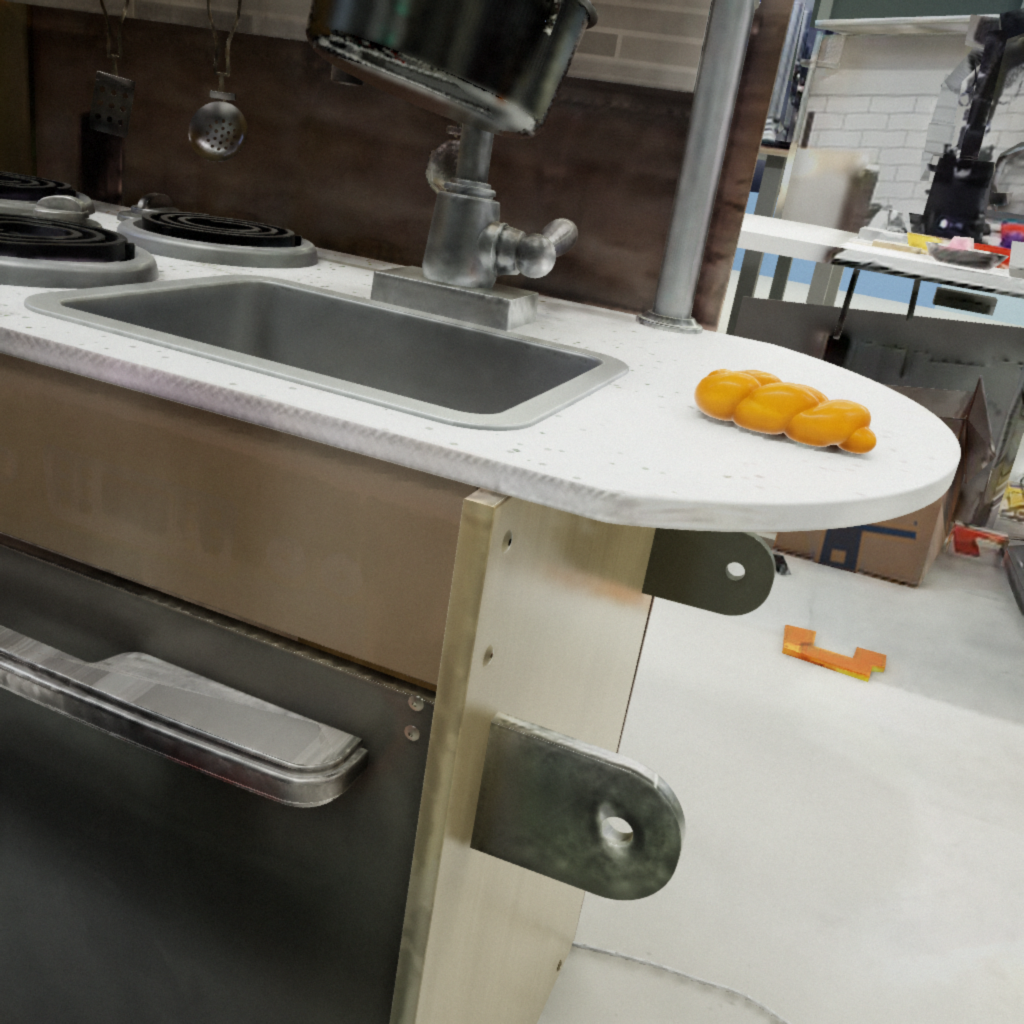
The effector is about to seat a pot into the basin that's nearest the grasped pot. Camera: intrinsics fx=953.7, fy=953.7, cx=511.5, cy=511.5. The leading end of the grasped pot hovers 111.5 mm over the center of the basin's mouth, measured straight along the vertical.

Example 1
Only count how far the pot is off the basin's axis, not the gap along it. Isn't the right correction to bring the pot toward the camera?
Yes
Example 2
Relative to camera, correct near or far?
Near
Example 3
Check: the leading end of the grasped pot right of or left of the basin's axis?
Right
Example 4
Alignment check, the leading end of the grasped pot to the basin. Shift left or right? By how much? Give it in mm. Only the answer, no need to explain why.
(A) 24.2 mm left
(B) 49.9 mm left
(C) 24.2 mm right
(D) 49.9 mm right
A
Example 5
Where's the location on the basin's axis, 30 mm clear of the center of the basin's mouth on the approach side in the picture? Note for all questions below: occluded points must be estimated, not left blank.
(353, 271)
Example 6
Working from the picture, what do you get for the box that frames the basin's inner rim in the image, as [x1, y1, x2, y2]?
[43, 277, 611, 418]
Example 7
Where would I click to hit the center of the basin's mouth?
(348, 332)
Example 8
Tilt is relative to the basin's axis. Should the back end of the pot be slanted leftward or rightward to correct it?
It should be slanted leftward.
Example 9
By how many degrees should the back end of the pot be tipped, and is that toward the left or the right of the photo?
12.6°, toward the left.
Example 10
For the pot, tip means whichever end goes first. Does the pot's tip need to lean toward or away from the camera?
It needs to lean away from the camera.
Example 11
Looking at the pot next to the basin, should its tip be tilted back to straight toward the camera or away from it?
Its tip should be tilted back away from the camera.
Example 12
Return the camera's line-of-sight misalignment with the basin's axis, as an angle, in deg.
78.1
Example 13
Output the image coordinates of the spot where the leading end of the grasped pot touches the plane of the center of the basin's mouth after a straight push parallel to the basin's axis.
(396, 330)
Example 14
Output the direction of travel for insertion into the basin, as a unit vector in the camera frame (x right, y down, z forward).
[-0.15, 0.92, 0.36]
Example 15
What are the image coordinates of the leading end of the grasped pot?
(421, 99)
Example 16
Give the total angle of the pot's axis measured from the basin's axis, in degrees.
13.1
